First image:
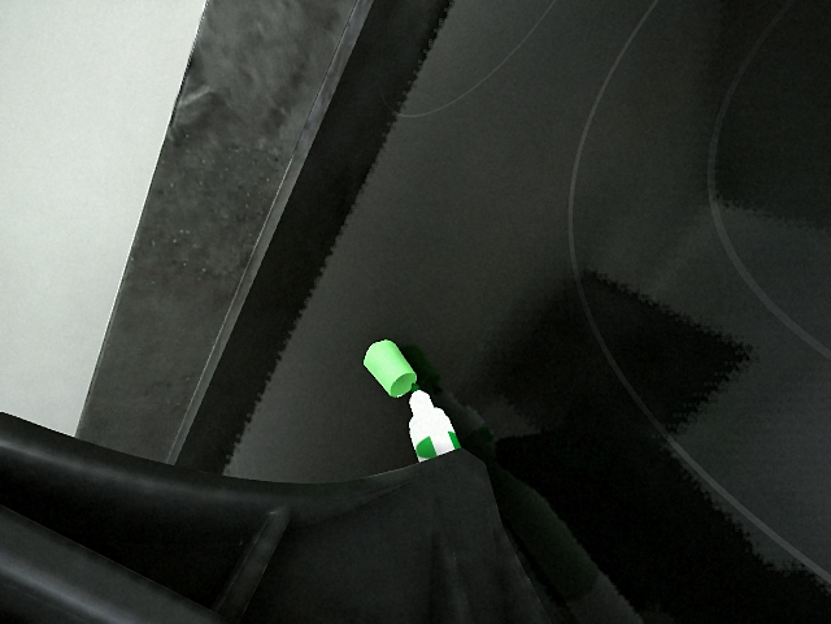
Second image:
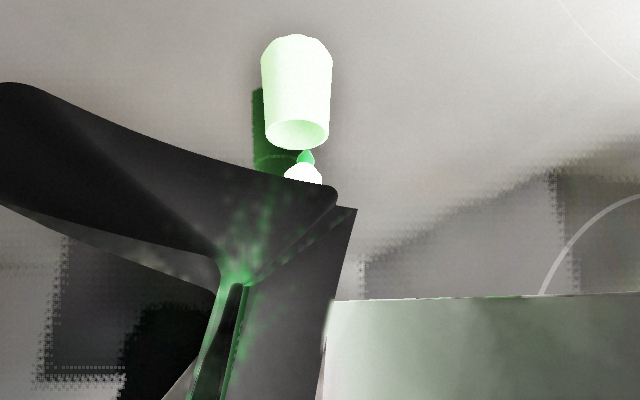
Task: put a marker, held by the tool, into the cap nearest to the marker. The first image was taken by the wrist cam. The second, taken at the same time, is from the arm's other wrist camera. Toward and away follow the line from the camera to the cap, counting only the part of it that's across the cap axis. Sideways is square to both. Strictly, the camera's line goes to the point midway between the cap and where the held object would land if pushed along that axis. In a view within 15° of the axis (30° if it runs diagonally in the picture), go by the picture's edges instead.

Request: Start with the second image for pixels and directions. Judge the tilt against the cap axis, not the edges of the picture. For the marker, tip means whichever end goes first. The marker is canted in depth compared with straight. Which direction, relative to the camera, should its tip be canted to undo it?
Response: Toward the camera
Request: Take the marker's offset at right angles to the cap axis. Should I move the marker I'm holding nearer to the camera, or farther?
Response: I should move it nearer.
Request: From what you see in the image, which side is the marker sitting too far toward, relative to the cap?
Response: The right
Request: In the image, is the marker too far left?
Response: No
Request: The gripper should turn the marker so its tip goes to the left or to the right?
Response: So the tip goes to the left.
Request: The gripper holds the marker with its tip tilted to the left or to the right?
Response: The tip is tilted to the right.
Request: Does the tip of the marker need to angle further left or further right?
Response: Further left
